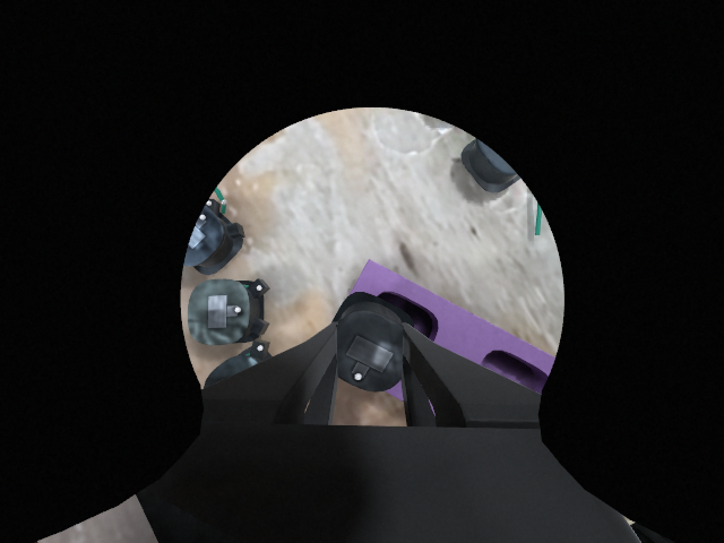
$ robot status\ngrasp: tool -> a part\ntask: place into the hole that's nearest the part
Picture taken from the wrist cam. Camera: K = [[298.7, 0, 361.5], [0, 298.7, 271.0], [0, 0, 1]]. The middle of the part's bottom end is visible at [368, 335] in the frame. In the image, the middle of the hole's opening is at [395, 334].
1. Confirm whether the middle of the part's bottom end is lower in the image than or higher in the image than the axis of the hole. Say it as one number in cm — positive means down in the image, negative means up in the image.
-0.07
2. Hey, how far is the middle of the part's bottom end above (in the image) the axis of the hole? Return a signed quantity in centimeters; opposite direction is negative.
0.07
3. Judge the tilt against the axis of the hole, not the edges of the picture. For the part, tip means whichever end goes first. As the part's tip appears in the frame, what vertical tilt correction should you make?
Tip tilted down
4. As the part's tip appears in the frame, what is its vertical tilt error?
Tip tilted up
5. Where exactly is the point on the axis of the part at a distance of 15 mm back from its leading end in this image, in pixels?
[367, 350]
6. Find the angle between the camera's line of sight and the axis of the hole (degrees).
7
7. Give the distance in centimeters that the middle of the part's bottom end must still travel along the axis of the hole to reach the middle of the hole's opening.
Can't tell exactly from nearly end-on: roughly 0.10 to 1.70 cm. A side view would settle it.
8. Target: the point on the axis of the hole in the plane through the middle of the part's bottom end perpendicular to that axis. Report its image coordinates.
[398, 336]
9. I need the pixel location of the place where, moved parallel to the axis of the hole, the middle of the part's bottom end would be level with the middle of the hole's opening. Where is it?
[368, 333]
